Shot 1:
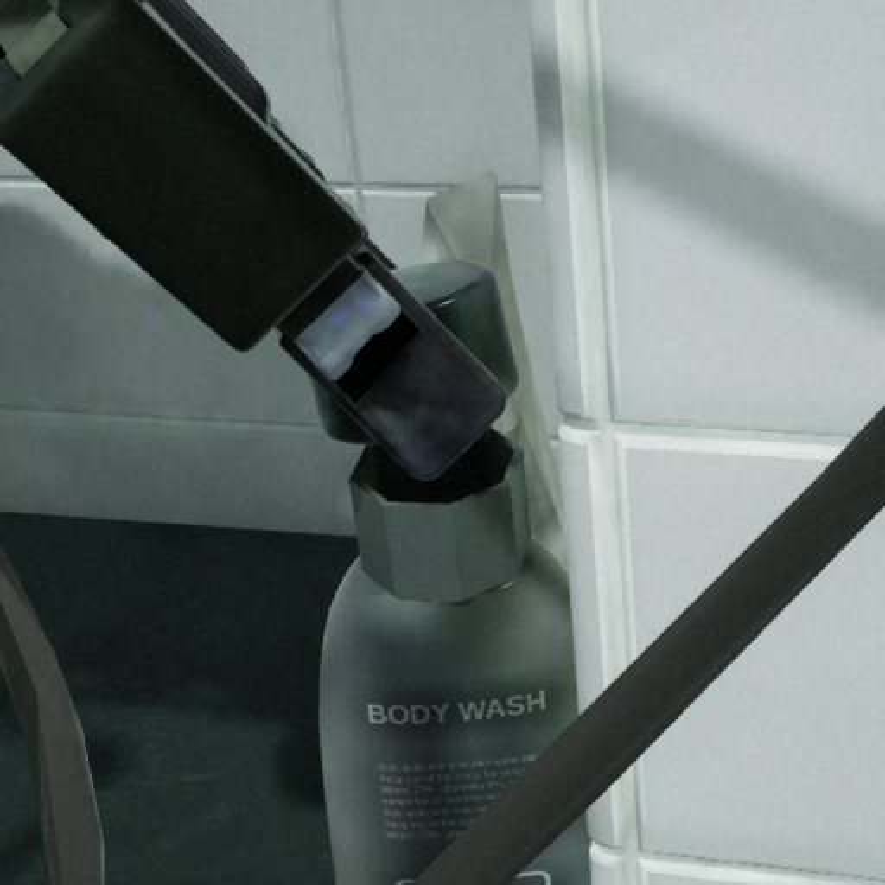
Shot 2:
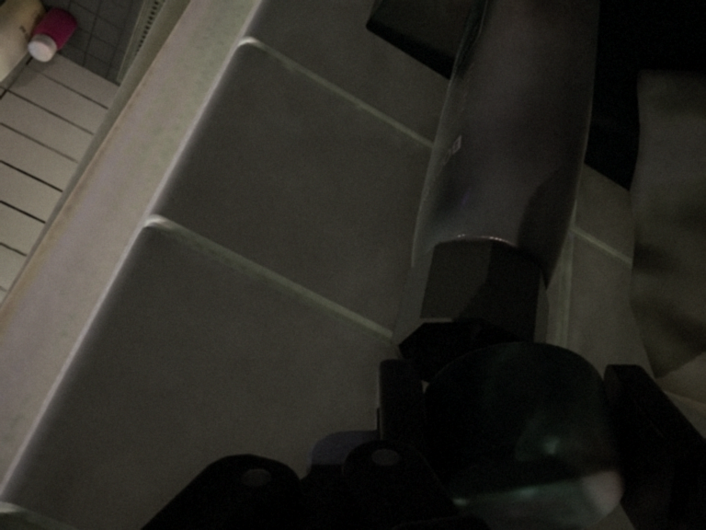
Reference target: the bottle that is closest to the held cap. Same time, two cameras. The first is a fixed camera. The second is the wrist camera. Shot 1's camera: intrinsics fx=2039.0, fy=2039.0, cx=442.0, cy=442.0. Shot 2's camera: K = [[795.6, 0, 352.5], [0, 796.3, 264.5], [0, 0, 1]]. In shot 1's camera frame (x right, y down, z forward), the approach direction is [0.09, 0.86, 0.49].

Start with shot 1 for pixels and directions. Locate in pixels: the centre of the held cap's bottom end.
(421, 411)

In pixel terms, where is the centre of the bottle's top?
(435, 462)

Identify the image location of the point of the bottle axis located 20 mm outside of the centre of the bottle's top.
(424, 363)

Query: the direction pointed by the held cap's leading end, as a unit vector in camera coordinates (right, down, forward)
[0.22, 0.92, 0.31]

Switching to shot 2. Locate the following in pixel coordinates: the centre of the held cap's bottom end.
(510, 393)

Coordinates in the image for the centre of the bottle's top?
(466, 361)

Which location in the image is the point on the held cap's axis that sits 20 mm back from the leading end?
(525, 485)

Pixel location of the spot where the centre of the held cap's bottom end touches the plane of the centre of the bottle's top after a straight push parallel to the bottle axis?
(513, 370)

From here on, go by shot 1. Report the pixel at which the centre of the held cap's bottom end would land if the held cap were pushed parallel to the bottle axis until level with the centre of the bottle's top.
(424, 438)

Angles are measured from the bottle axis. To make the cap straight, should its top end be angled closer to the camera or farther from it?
It should be angled closer to the camera.

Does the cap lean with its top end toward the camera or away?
away

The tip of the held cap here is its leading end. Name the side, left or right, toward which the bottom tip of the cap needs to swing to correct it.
left

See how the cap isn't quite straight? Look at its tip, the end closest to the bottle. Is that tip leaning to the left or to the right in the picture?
Right

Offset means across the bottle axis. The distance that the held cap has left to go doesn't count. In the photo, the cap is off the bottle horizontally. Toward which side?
The left side

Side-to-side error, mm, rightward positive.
-1.6 mm

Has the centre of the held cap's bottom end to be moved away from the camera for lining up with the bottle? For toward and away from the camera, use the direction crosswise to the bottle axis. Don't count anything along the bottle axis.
no

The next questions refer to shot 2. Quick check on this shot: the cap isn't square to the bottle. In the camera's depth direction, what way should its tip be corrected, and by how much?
Toward the camera, 4°

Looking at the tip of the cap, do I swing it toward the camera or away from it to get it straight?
Toward
